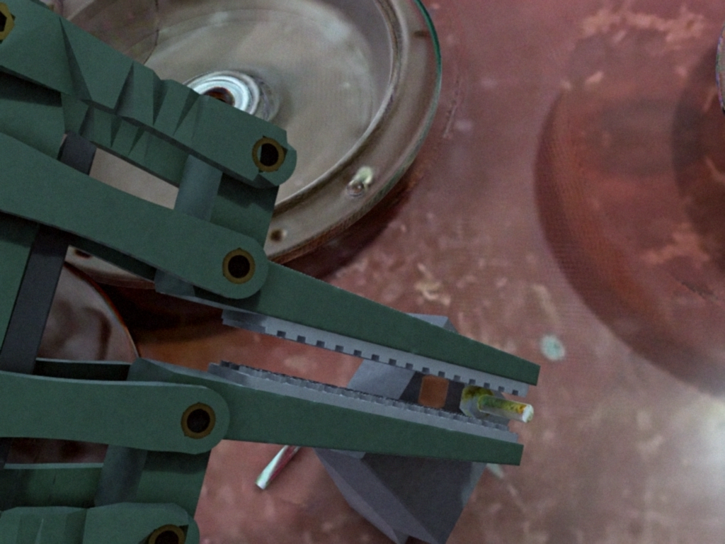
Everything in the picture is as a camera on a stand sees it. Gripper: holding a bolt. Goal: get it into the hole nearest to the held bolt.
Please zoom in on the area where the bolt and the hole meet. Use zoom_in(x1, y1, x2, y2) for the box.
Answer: zoom_in(380, 310, 540, 470)
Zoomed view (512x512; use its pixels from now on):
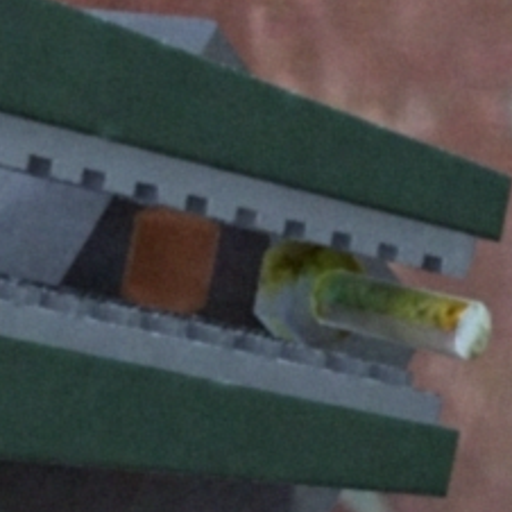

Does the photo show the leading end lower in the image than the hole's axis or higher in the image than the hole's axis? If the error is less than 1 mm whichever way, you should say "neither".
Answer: neither

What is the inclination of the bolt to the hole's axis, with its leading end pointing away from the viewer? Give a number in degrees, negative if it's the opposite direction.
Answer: 5.2

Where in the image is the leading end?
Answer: x=292, y=287

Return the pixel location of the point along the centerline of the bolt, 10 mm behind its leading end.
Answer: x=393, y=306

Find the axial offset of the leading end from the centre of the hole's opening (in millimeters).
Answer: 11.5 mm

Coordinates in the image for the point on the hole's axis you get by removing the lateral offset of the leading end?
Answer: x=287, y=281

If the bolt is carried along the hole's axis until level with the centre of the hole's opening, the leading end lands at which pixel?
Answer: x=175, y=265
